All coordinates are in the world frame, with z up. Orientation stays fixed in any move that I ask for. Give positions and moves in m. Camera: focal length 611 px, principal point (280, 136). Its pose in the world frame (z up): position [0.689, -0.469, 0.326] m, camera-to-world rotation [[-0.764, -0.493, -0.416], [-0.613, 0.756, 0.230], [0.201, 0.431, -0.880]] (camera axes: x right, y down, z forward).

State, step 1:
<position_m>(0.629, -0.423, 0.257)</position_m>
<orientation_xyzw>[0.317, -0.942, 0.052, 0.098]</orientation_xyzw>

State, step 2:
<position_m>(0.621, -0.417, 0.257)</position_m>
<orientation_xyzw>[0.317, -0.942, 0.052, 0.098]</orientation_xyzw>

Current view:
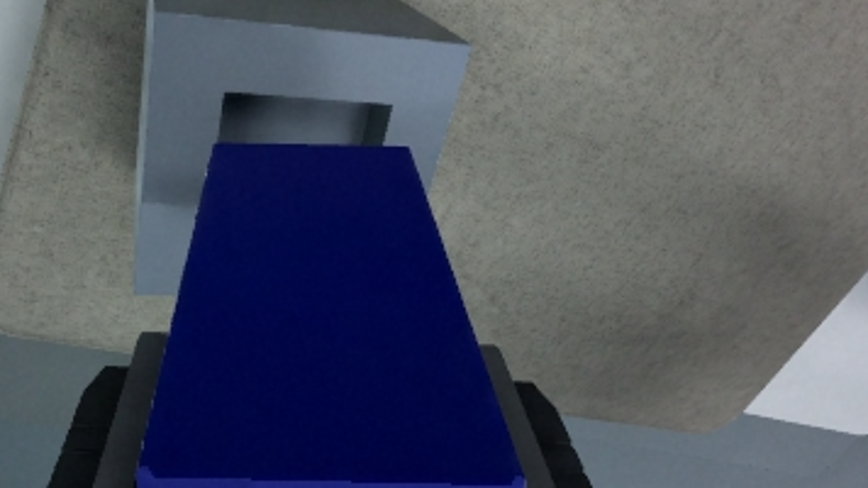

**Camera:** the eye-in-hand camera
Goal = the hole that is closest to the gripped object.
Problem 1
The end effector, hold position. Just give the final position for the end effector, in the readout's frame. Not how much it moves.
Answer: (0.621, -0.417, 0.257)

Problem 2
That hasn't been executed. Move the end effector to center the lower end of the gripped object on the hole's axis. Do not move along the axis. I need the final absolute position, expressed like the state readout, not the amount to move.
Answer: (0.613, -0.415, 0.257)

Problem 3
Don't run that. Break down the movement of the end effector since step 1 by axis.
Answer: (-0.008, 0.006, 0.000)
